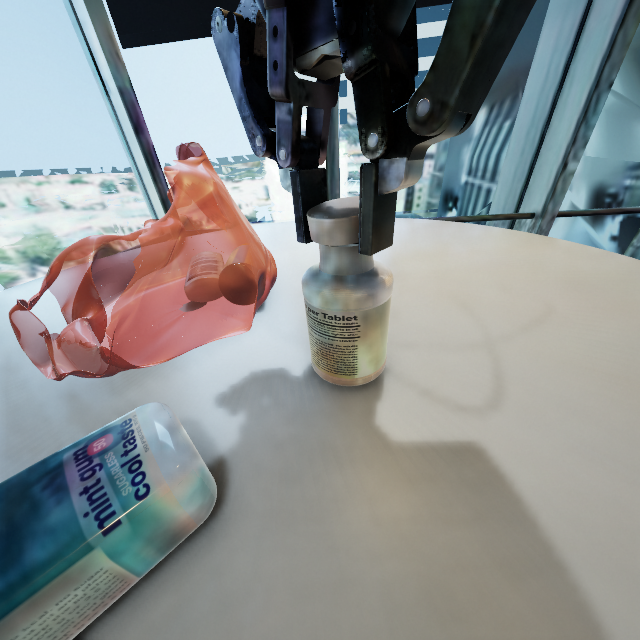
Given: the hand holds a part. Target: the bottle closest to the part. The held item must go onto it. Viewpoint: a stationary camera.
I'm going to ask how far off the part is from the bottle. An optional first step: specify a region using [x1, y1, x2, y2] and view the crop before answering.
[290, 160, 400, 270]
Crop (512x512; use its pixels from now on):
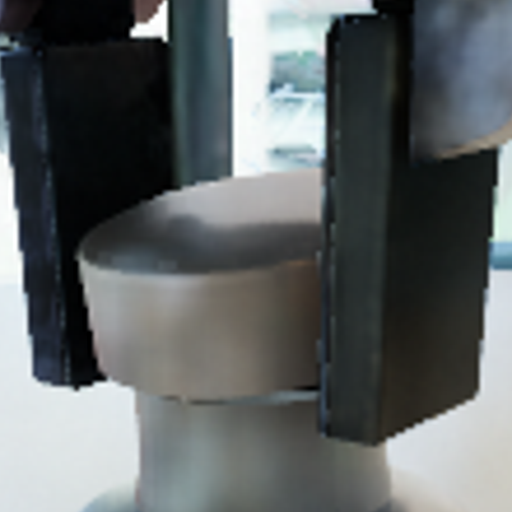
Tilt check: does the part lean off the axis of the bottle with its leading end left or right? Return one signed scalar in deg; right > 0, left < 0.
+5
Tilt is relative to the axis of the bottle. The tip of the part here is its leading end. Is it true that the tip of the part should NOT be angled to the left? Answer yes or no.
no
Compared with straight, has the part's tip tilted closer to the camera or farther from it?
Farther from the camera.
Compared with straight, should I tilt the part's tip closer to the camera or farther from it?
Closer to the camera.
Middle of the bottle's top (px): x=259, y=368
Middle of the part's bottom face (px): x=260, y=330
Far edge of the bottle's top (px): x=259, y=338
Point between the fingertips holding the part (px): x=241, y=402
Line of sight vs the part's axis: 71°
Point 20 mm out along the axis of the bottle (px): x=256, y=185
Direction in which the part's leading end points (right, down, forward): [0.16, 0.77, 0.61]
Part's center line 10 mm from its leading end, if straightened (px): x=258, y=239
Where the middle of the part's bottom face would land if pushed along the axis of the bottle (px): x=260, y=369
